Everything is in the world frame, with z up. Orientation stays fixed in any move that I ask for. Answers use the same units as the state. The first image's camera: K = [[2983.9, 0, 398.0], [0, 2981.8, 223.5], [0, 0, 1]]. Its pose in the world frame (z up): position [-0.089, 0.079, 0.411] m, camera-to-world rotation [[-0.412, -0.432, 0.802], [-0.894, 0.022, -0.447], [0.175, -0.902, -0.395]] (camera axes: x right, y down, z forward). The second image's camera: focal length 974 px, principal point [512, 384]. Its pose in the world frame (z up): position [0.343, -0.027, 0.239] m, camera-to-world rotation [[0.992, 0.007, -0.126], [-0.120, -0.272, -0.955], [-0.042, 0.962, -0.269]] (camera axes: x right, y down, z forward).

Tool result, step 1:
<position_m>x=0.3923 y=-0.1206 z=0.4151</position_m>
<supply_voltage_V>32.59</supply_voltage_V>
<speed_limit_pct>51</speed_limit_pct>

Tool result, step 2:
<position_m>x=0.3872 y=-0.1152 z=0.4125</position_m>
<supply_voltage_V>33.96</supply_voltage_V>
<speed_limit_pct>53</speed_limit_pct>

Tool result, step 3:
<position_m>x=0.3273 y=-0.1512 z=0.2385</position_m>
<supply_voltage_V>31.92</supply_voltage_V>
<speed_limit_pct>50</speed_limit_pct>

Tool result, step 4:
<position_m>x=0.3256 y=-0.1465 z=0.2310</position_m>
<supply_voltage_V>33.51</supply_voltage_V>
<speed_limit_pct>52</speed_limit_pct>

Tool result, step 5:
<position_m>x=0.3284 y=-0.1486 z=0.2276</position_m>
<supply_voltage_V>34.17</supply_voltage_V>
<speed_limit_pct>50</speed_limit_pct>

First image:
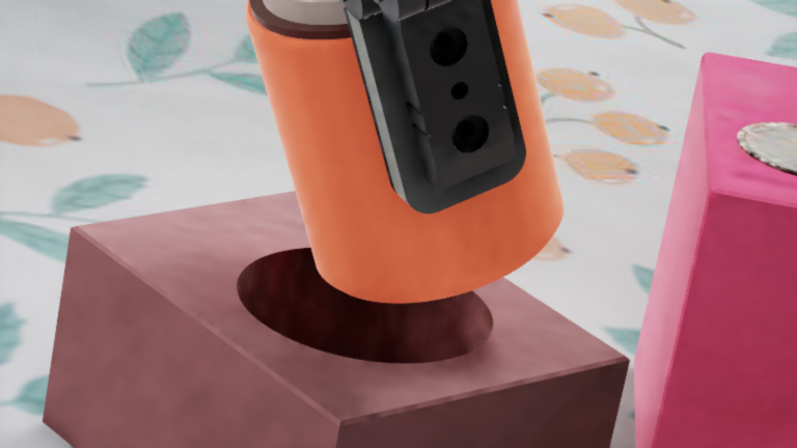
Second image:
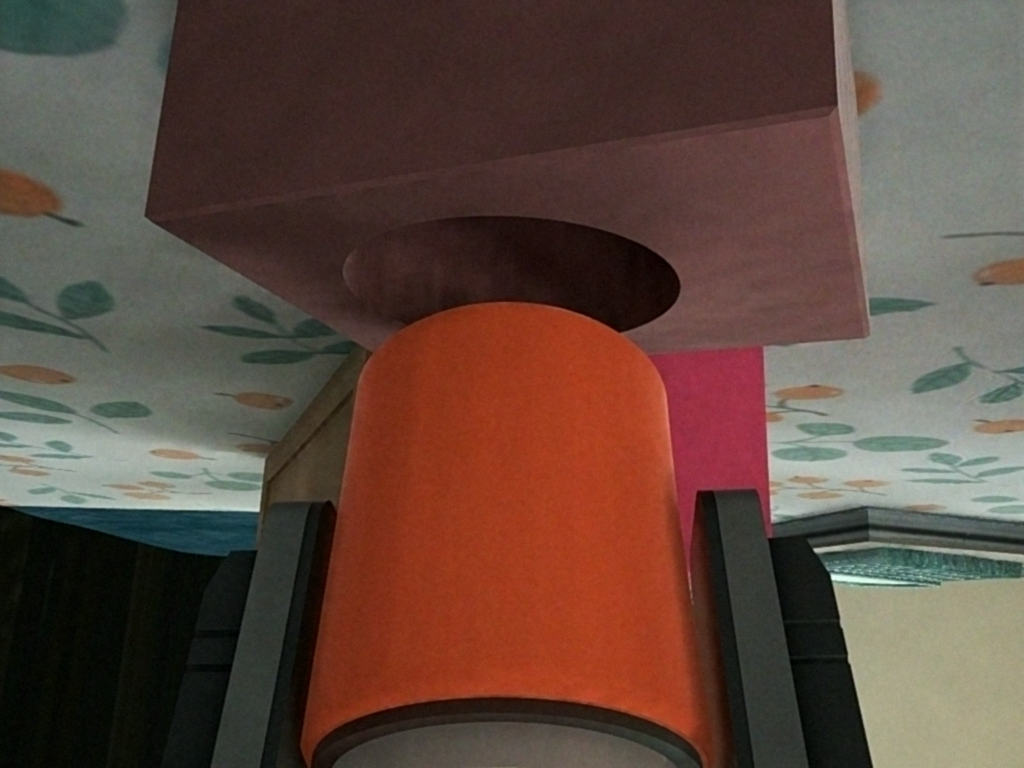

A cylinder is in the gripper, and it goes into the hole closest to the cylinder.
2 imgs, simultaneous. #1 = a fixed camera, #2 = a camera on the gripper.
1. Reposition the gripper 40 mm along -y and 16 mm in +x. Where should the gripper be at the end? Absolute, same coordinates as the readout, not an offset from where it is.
x=0.3444 y=-0.1886 z=0.2276
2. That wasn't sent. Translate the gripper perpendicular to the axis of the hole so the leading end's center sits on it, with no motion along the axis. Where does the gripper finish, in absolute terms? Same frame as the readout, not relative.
x=0.3293 y=-0.1369 z=0.2276
